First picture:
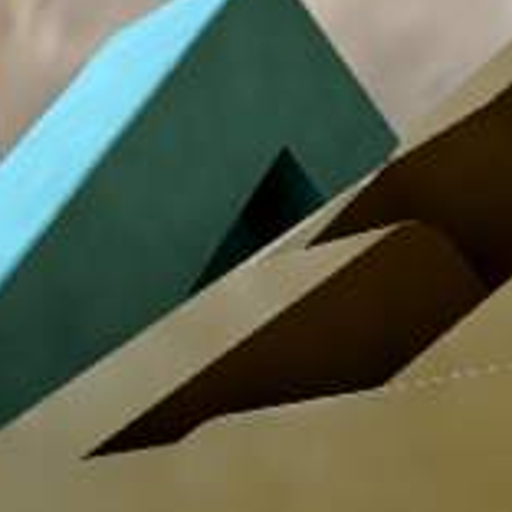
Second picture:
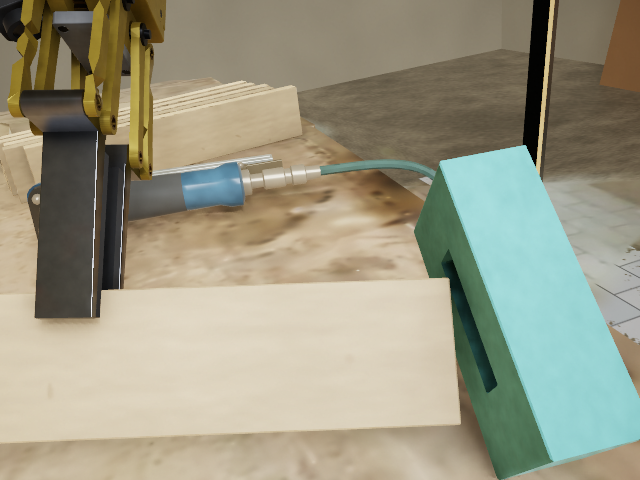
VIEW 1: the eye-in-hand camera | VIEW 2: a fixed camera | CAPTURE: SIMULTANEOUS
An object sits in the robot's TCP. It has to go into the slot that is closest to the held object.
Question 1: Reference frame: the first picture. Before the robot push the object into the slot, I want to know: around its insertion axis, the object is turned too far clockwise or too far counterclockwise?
Too far clockwise
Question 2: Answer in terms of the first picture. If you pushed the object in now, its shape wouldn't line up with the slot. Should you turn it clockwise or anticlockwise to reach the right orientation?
Turn it anticlockwise.
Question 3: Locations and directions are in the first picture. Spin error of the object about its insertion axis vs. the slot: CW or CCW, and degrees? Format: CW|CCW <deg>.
CW 13
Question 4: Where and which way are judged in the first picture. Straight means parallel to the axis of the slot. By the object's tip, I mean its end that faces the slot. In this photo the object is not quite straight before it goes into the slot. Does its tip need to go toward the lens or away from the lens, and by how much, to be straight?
Toward the lens, 10°
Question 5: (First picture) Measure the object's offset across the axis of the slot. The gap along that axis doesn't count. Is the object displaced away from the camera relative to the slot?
Yes
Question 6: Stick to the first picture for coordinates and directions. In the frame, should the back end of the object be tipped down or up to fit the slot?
up
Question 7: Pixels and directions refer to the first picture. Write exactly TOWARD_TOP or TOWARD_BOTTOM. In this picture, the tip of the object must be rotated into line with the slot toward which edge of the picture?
TOWARD_BOTTOM
